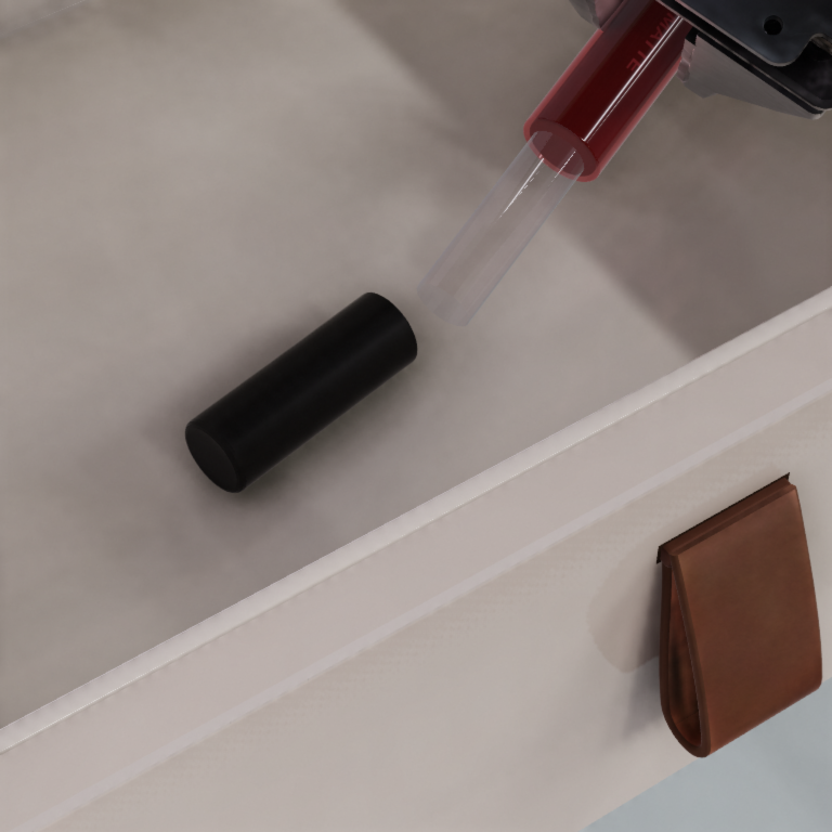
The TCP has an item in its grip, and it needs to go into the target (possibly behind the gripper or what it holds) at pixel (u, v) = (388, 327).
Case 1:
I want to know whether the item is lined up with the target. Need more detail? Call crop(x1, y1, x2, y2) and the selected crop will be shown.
crop(320, 150, 620, 450)
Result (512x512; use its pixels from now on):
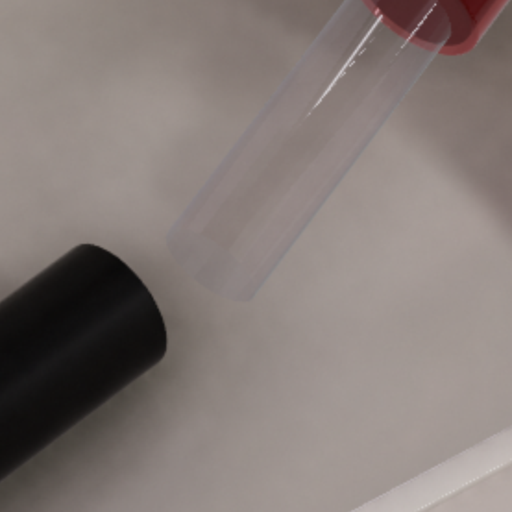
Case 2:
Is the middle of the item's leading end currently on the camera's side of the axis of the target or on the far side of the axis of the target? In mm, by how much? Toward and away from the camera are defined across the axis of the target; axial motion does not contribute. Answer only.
3 mm to the camera's side
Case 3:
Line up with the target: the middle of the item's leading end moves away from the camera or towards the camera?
away
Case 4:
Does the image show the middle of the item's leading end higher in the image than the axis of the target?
no
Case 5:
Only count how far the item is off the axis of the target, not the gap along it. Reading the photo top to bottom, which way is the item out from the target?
Toward the bottom
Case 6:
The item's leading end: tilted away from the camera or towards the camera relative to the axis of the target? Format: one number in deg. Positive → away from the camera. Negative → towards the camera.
6
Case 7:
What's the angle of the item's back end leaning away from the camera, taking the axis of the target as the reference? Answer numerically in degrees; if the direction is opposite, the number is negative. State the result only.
-6
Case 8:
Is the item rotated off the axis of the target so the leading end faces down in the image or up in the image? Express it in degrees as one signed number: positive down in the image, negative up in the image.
15
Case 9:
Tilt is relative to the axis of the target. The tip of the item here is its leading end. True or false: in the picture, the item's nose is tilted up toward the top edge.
False
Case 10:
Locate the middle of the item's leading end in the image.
(210, 265)
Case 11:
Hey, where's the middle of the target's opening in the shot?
(117, 303)
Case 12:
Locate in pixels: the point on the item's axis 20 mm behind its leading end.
(327, 111)
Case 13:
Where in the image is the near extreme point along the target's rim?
(141, 285)
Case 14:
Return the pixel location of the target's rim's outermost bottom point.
(154, 353)
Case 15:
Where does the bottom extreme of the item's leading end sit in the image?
(251, 300)
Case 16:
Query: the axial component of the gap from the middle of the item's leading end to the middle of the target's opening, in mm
9
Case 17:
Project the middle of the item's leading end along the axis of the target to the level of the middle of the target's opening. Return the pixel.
(143, 315)
